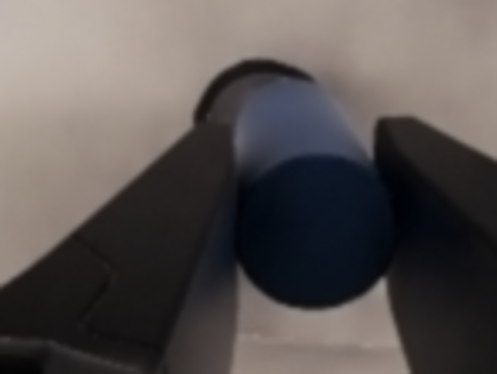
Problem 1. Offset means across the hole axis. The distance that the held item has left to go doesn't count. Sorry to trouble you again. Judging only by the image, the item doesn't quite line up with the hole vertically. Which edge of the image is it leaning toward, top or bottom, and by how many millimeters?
Top, 1 mm
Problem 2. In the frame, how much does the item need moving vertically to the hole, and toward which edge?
1 mm, toward the bottom edge
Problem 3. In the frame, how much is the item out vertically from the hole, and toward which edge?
1 mm, toward the top edge
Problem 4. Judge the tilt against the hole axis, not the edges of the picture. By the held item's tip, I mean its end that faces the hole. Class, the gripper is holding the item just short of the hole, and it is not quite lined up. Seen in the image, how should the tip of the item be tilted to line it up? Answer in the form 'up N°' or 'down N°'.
down 6°
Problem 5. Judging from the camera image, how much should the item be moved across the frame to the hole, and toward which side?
4 mm toward the left
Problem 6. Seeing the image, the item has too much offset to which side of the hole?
The right
